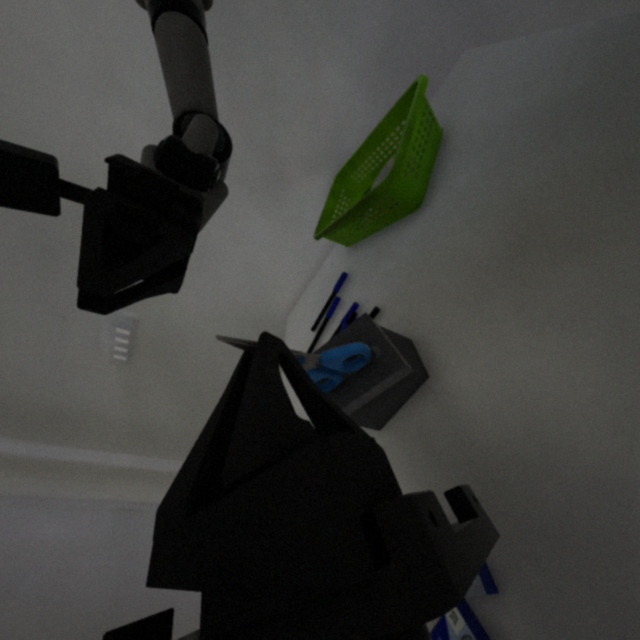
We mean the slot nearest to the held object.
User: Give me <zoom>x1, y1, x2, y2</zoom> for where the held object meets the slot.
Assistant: <zoom>150, 210, 430, 490</zoom>
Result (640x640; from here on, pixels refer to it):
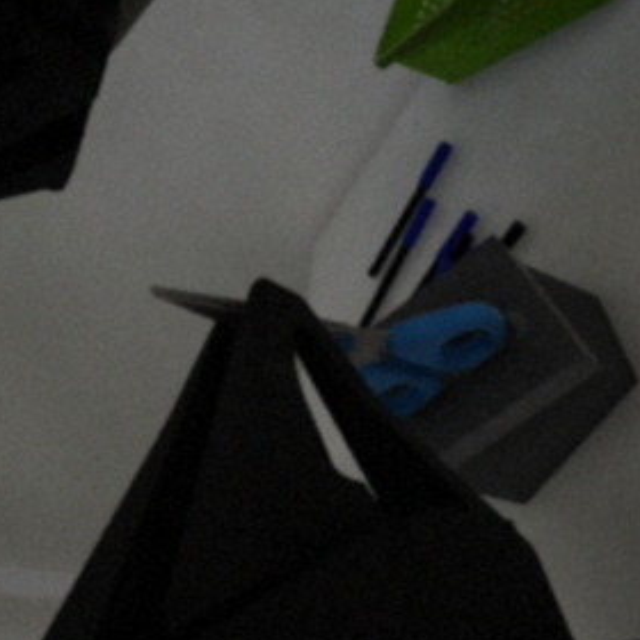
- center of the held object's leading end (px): (451, 372)
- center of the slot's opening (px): (447, 371)
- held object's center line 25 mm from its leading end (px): (420, 363)
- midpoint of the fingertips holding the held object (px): (261, 302)
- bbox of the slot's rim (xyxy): [383, 317, 515, 423]
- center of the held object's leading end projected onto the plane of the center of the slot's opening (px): (455, 373)
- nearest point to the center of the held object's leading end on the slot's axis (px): (443, 370)

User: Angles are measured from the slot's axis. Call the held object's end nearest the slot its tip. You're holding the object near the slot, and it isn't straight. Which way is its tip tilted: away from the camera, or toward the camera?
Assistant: toward

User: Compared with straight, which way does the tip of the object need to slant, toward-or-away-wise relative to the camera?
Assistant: Away from the camera

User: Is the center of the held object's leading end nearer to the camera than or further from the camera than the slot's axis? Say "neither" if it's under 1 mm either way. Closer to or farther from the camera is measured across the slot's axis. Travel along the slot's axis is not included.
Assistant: nearer
